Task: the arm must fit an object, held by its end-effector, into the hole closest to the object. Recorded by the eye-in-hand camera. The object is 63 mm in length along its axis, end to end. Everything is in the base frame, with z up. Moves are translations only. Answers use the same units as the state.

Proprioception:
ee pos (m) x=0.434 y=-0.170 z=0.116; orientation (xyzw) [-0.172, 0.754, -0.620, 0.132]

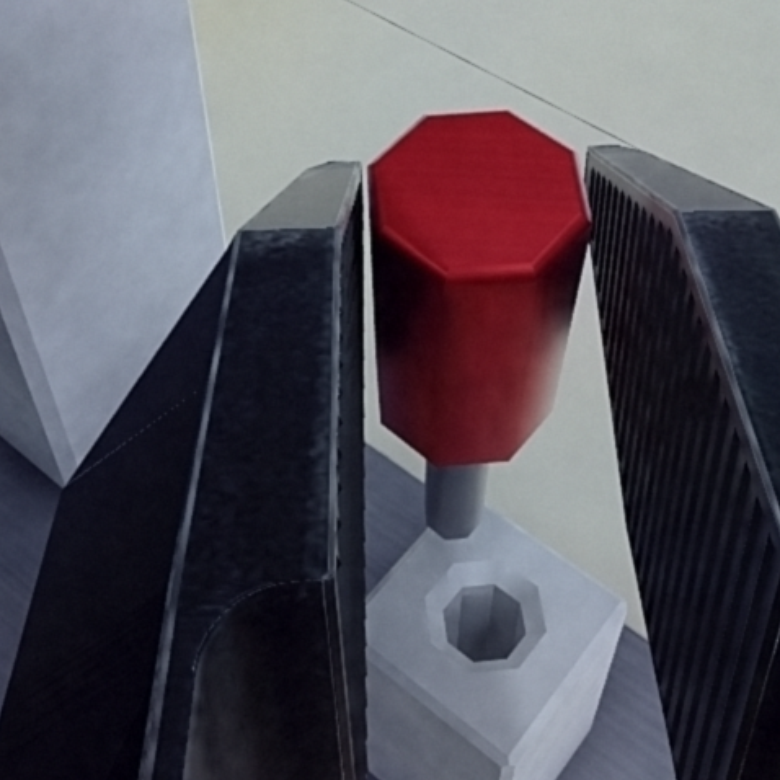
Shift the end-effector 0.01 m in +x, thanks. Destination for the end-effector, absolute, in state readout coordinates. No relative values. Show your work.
Now at x=0.434 y=-0.170 z=0.116
Move by x=0.010 y=0.000 z=0.000
x: 0.434 + 0.010 = 0.444
y: -0.170 + 0.000 = -0.170
z: 0.116 + 0.000 = 0.116
=> x=0.444 y=-0.170 z=0.116
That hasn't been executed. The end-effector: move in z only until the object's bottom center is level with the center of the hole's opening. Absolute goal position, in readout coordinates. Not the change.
x=0.434 y=-0.170 z=0.108
